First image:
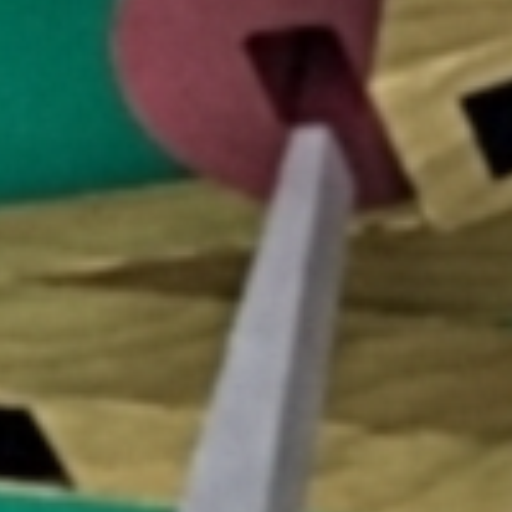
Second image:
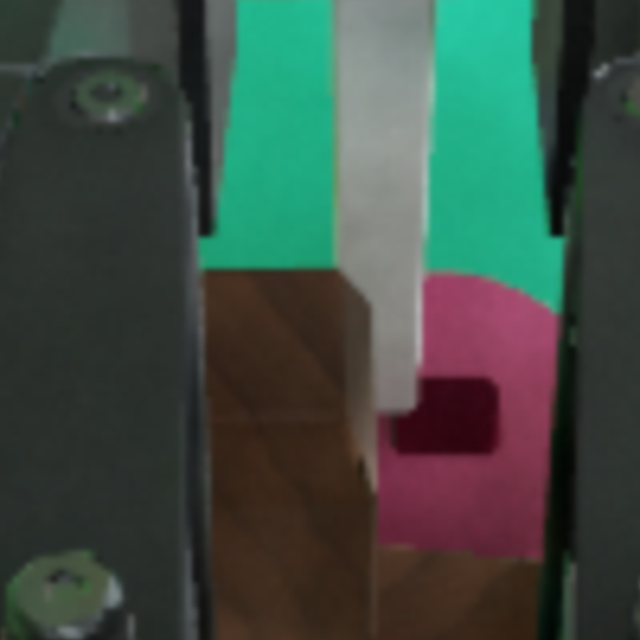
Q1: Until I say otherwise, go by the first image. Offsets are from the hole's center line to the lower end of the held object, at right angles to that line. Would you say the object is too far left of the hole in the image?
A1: No
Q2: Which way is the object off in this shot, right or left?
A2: It's off to the right.
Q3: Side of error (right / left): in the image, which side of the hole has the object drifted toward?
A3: Right
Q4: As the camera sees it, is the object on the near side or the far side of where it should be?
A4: the far side
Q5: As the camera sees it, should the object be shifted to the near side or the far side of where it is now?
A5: the near side
